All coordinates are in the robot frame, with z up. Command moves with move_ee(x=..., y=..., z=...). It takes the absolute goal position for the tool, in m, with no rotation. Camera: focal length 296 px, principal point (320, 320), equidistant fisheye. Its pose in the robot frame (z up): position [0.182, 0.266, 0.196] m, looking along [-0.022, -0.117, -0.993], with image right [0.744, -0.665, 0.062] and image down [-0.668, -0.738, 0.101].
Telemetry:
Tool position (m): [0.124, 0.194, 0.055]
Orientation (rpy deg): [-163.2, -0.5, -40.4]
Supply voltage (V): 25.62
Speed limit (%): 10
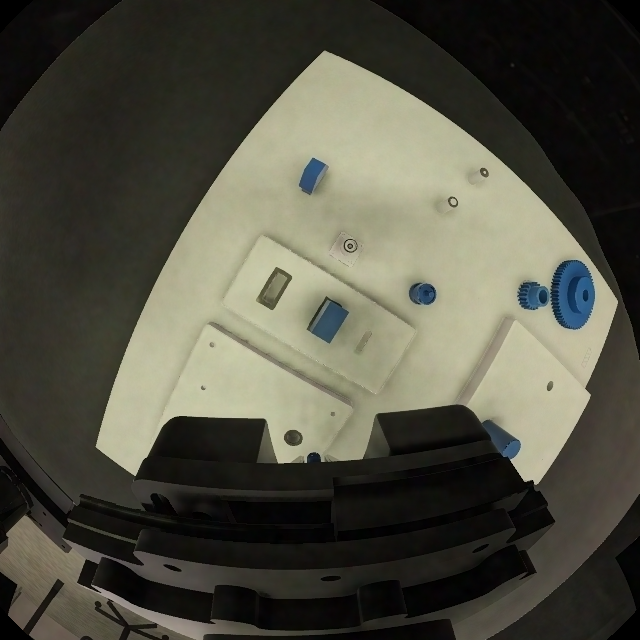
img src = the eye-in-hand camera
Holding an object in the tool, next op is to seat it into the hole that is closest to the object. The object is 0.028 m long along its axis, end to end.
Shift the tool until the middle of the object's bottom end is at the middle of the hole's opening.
move_ee(x=0.115, y=0.203, z=0.031)
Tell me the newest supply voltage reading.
25.62 V
